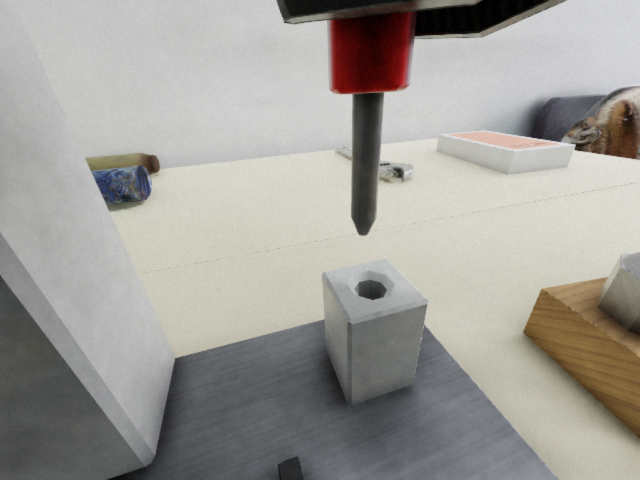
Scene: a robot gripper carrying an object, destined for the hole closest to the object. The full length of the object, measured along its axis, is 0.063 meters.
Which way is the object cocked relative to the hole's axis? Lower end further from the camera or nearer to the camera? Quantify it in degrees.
Further, 1 deg

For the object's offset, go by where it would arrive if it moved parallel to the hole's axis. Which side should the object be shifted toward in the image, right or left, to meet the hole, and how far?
Right, 3 mm

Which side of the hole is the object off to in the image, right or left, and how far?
Left, 3 mm

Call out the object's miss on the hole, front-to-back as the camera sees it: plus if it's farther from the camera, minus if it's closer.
-1 mm

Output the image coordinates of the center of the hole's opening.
(370, 284)

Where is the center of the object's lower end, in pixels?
(363, 234)

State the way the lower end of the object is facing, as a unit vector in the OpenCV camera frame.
[0.05, 0.87, 0.49]

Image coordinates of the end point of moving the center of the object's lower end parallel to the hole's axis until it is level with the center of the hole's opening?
(361, 286)
